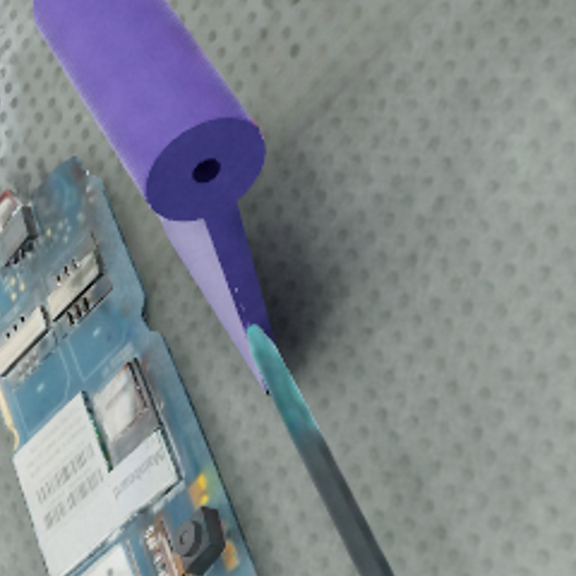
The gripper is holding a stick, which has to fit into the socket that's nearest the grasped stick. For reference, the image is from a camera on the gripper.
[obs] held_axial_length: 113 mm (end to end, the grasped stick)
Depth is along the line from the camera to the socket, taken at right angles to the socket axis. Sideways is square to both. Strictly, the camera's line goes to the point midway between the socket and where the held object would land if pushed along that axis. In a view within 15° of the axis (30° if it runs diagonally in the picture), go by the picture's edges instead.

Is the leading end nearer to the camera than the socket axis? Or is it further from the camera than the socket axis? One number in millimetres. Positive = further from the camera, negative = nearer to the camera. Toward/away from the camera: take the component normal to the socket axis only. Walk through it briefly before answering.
Leading end at (252, 329), socket at (206, 171)
Gap along the axis ≈ 26.8 mm
Pushed straight in, it lands at (171, 203)
Its miss has a component of 7.0 px further from the camera
Scale that way ≈ 4.53 px/mm
Offset = 7.0 / 4.53 = 1.5 mm
Answer: 1.5
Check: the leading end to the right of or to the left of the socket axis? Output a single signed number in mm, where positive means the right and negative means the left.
-6.8
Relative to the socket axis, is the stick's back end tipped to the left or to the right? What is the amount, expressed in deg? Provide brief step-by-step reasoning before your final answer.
Leading end at (252, 329)
30 mm back along its center line: (336, 496)
If it were straight, that would be at (358, 493)
The difference has a component of 18.7 px to the left
At about 7.97 px/mm, that's 18.7 / 7.97 = 2.3 mm
Its back end leans asin(2.3 / 30) = 4° that way, so its leading end points to the right
Answer: left, 4°
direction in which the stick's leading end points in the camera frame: [-0.34, -0.72, 0.61]
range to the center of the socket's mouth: 23.3 cm
